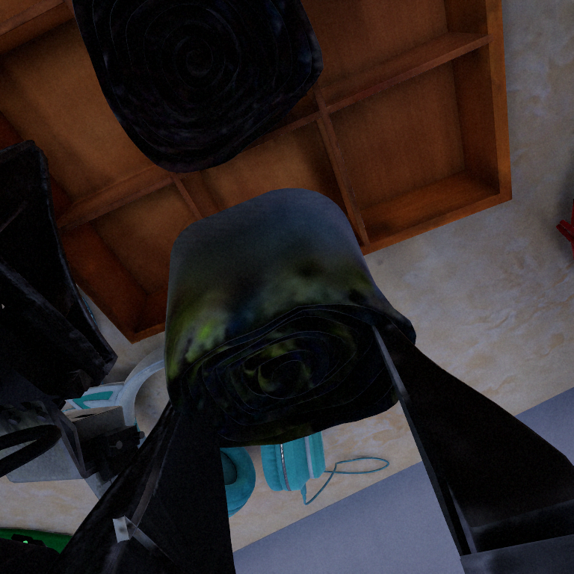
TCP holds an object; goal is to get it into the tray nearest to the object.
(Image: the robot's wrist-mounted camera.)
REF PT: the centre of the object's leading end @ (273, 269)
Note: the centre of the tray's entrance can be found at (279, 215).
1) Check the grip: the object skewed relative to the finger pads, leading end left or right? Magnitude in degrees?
1° left
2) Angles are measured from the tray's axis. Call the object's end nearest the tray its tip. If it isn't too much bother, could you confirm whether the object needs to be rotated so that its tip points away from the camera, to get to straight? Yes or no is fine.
Yes
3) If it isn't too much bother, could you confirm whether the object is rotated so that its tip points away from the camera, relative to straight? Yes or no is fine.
No
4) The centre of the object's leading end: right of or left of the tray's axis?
Left
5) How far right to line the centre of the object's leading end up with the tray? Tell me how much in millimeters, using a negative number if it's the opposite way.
7.0
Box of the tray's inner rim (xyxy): [179, 115, 364, 291]
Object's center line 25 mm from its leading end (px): (280, 310)
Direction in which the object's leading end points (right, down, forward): [-0.15, -0.72, 0.68]
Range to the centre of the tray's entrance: 22.7 cm
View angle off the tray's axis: 25°
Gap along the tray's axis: 56.5 mm
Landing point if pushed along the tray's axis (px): (267, 216)
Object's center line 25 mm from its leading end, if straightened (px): (276, 302)
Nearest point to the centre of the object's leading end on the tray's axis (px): (288, 267)
